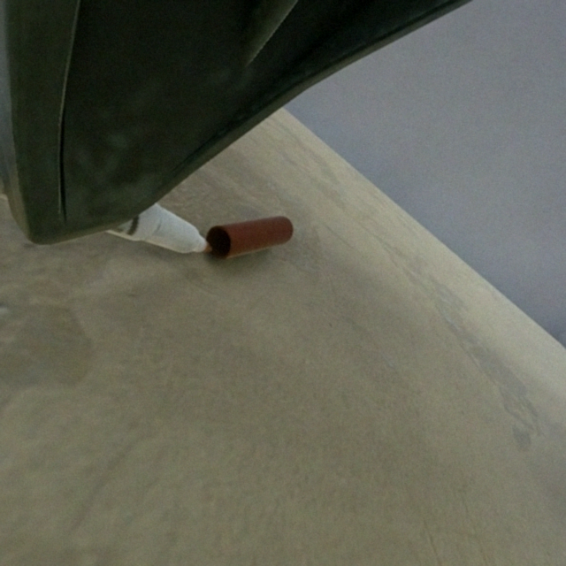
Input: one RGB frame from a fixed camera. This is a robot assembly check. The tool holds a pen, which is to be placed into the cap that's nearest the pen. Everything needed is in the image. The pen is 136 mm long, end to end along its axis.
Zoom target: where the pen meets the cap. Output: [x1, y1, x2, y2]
[120, 170, 260, 310]
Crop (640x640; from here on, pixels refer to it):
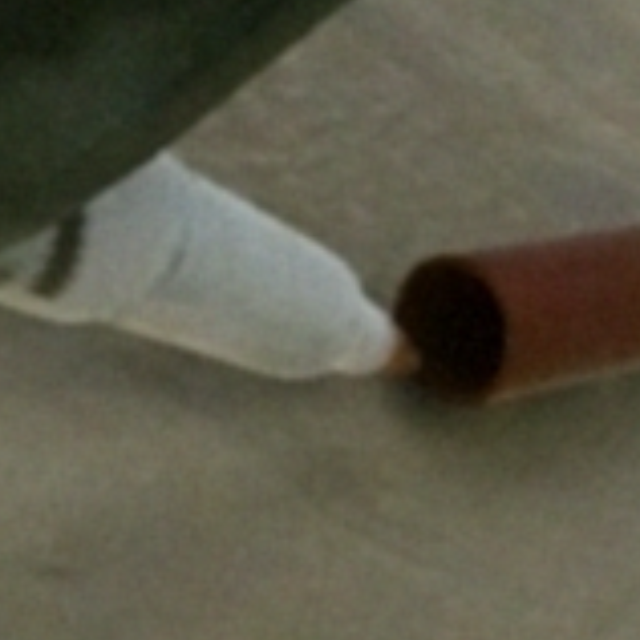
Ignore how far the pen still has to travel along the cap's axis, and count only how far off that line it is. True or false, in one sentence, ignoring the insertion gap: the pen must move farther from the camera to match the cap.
False, it must not move farther from the camera.
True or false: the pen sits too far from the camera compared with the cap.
True
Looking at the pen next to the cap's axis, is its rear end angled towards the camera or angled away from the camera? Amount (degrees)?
towards, 20°
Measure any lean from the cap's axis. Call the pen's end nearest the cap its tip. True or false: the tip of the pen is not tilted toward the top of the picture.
True
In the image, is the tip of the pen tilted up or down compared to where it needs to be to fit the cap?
down
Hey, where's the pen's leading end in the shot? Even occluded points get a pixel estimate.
[410, 362]
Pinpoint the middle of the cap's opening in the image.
[451, 331]
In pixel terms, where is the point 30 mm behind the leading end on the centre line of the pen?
[162, 251]
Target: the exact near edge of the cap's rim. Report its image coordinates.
[504, 320]
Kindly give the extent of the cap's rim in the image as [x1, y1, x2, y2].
[399, 264, 505, 397]
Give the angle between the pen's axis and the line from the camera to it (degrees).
26°
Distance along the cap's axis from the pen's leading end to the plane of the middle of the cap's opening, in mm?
3.7 mm
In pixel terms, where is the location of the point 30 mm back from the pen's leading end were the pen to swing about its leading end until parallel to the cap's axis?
[34, 445]
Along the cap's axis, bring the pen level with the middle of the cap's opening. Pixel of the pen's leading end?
[445, 354]
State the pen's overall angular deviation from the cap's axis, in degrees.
25°
